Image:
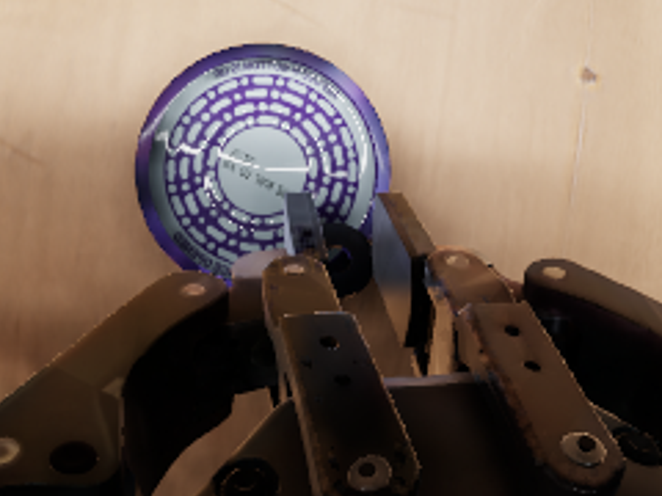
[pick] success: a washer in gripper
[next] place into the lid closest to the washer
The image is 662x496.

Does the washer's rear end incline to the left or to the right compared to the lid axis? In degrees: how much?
Hard to tell from this view: probably between 14° left and 65° right. A closer look or another angle would help.
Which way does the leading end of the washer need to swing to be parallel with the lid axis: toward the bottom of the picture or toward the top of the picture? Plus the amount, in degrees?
Can't tell exactly from this view: probably between 59° up and 21° down. I'd look again from closer, or from another side.
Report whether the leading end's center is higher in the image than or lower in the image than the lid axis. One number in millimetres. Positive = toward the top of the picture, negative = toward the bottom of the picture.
-23.0
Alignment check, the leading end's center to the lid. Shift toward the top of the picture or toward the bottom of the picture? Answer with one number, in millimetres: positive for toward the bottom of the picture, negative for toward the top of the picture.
-23.0
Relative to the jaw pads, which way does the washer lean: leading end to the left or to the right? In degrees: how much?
Hard to tell from this view: somewhere between 33° left and 46° right. A closer look or another angle would help.
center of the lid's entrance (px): (263, 170)
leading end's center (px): (336, 261)
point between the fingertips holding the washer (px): (337, 230)
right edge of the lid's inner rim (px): (377, 171)
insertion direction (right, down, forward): [-0.02, -0.12, 0.99]
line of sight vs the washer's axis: 20°
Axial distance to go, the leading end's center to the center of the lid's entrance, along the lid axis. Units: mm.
Can't tell exactly from nearly end-on: roughly 0 to 14 mm. A side view would help.
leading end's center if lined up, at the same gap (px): (264, 170)
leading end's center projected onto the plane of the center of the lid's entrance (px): (333, 259)
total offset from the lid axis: 29.4 mm
